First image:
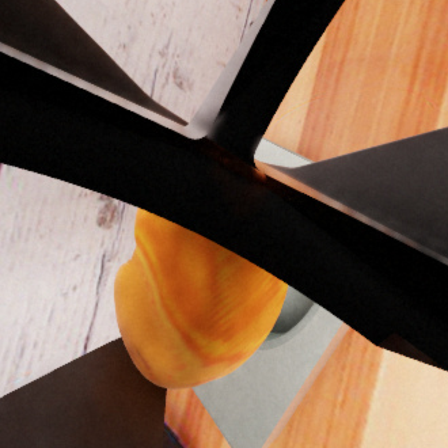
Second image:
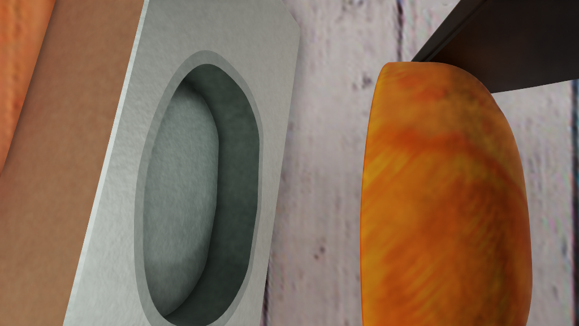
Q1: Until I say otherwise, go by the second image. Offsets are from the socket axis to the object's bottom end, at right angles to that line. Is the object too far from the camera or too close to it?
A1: Too close to the camera, by 8.2 mm.

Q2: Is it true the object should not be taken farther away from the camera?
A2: No

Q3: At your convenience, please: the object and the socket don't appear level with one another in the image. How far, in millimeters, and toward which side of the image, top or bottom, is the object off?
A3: Toward the bottom, 4.6 mm

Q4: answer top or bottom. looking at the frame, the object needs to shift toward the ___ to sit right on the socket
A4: top

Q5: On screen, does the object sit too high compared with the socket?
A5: No
